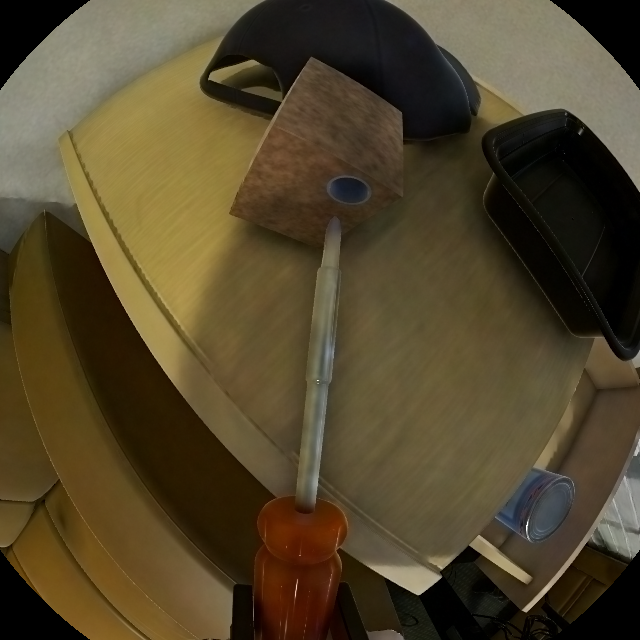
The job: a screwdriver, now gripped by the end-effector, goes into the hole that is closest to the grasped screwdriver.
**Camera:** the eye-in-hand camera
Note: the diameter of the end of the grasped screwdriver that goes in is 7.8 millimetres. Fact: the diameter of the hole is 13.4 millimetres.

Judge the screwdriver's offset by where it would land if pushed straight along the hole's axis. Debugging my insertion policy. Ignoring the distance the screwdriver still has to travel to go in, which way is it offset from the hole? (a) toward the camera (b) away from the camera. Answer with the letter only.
b

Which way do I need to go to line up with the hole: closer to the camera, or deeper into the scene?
Closer to the camera.

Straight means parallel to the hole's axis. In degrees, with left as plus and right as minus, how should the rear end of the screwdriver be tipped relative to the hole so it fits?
+4°

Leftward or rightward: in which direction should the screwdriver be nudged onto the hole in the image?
Rightward

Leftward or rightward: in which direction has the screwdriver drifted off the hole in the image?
Leftward
